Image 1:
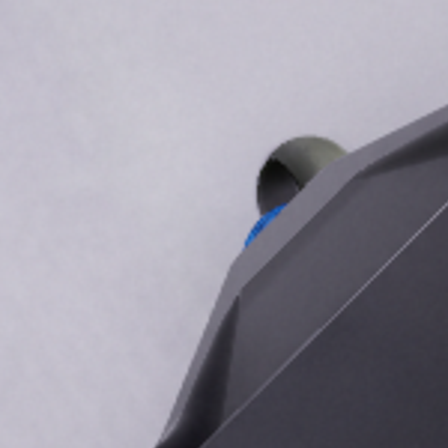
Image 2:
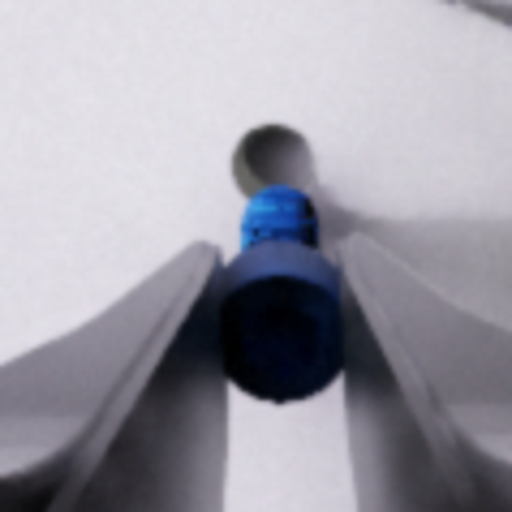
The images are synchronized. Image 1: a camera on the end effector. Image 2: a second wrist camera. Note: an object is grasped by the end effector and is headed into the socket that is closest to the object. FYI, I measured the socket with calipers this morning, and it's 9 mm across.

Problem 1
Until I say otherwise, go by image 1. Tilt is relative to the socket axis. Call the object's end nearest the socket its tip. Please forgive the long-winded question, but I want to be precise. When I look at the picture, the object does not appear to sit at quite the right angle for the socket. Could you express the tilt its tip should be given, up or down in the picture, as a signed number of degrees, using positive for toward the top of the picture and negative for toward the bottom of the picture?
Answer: -10°
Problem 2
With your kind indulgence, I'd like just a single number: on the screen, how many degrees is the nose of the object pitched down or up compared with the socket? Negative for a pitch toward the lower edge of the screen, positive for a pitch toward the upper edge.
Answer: +10°
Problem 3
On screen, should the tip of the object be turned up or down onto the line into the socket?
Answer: down
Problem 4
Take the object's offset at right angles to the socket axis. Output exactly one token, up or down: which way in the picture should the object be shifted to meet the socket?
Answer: up
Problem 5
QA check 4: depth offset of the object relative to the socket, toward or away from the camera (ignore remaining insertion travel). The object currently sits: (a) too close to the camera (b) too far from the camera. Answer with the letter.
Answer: a
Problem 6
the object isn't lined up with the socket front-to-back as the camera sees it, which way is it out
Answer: forward, toward the camera
